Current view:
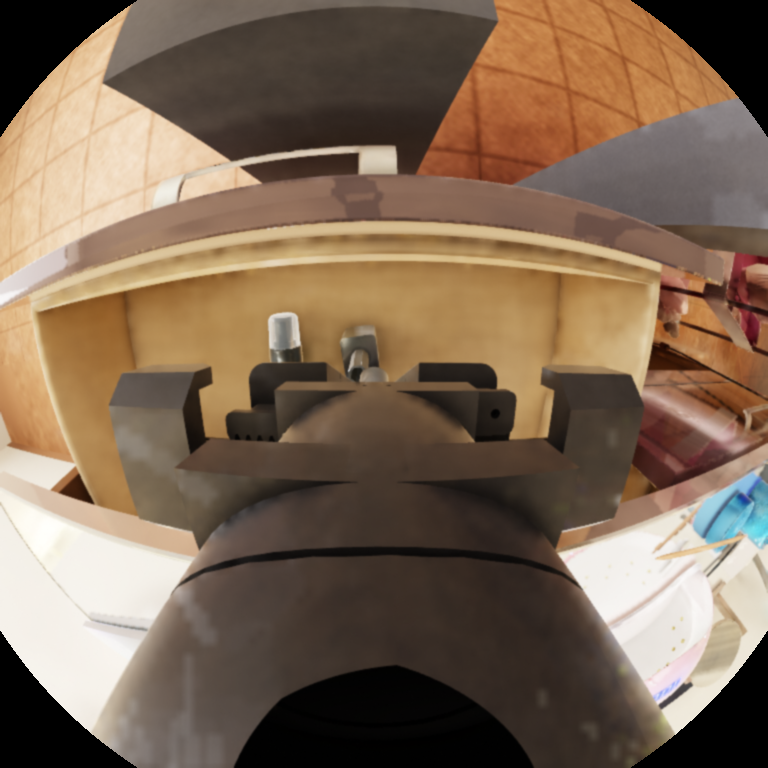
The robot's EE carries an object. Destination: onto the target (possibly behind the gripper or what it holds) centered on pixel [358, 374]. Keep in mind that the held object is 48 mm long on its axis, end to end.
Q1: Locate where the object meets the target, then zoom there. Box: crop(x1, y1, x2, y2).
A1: crop(340, 340, 440, 440)
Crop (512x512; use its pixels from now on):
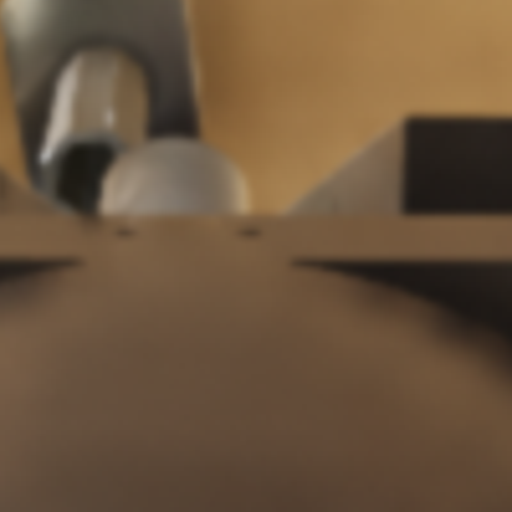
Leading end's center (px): [174, 199]
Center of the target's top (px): [92, 178]
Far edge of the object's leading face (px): [170, 258]
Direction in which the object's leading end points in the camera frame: [-0.02, -0.56, 0.83]
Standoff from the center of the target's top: 7.2 mm
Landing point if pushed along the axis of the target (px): [174, 179]
